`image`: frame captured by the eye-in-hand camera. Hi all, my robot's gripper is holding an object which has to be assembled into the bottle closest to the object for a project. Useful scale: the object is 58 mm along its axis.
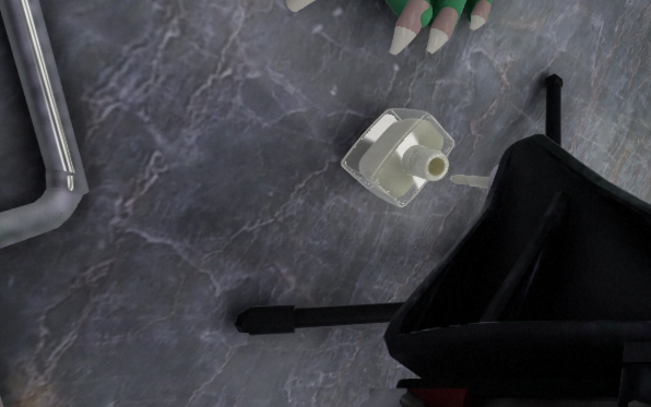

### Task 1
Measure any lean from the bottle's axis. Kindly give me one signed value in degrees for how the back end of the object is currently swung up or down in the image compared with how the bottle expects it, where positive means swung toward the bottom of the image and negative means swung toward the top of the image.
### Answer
-6°
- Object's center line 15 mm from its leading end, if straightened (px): (479, 186)
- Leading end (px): (452, 178)
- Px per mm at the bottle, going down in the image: 2.7
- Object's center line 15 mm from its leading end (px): (480, 181)
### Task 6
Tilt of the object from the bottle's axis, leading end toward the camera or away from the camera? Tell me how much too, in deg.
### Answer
0°
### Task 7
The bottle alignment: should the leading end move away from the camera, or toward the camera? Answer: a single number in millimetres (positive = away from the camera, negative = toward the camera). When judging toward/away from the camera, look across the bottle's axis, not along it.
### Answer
-3
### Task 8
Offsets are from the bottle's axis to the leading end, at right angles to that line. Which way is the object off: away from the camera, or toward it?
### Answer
away
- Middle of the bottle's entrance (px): (436, 166)
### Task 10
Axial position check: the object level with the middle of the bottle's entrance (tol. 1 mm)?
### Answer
No
